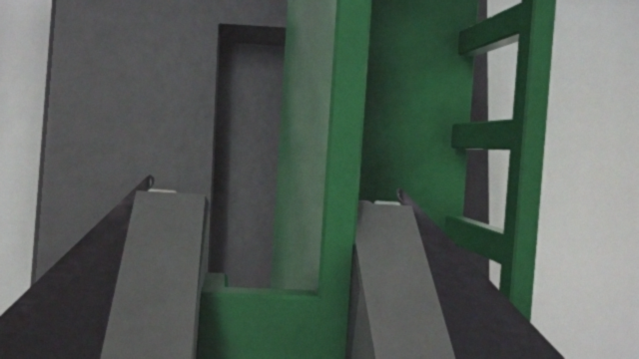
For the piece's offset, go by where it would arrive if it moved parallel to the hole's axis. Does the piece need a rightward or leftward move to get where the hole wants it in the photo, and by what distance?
Leftward, 9 mm

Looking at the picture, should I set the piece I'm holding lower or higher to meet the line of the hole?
lower

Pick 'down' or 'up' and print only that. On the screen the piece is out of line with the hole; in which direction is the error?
up

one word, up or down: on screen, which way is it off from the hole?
up

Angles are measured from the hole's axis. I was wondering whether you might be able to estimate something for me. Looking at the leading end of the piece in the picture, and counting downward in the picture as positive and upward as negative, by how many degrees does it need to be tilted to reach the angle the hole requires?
+10°

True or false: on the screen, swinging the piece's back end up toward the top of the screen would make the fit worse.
False
